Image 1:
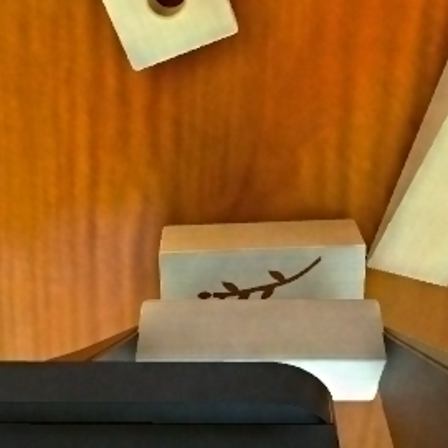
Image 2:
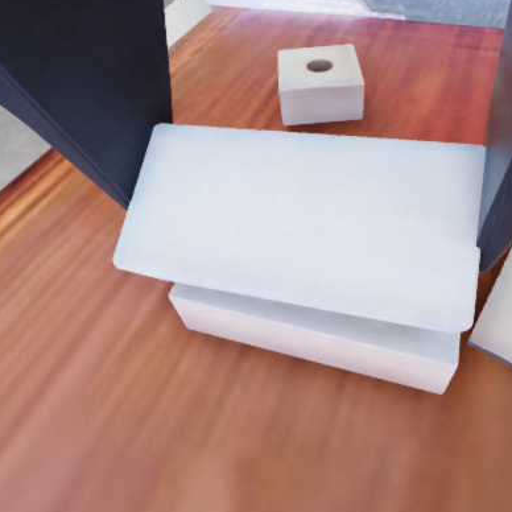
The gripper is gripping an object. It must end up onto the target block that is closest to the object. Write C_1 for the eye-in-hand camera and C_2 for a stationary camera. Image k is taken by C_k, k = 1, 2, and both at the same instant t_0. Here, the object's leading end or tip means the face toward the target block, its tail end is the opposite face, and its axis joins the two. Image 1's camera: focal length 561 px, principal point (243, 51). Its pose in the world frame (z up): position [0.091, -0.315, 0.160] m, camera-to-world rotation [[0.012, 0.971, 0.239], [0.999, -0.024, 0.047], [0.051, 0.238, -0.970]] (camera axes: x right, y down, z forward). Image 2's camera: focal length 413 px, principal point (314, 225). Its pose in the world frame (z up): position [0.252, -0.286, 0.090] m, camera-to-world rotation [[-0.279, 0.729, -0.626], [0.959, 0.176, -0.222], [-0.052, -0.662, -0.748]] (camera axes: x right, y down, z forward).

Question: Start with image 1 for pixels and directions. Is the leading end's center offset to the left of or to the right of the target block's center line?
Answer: Left
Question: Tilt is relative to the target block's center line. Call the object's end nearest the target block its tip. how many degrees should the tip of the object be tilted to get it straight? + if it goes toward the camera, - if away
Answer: -27°
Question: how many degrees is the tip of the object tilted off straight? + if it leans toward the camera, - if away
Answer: +27°
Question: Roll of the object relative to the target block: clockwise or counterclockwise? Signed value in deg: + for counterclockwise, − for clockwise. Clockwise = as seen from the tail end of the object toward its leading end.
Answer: +1
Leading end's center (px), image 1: (260, 322)
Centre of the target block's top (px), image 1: (263, 292)
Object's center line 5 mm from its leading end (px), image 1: (260, 341)
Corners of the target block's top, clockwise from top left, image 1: (157, 252), (367, 243), (363, 331), (162, 340)
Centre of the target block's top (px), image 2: (320, 269)
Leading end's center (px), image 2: (307, 231)
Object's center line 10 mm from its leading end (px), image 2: (293, 217)
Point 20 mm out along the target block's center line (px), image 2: (315, 206)
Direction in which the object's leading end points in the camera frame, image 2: [0.23, 0.27, 0.94]
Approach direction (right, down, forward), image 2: [0.05, 0.66, 0.75]
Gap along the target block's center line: 12 mm
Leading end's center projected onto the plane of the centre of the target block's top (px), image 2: (311, 268)
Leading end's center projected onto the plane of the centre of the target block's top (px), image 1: (256, 293)
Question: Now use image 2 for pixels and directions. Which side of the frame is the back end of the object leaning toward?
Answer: Left
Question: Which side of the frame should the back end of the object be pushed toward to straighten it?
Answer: Right
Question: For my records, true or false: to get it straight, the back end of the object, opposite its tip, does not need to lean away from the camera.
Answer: False
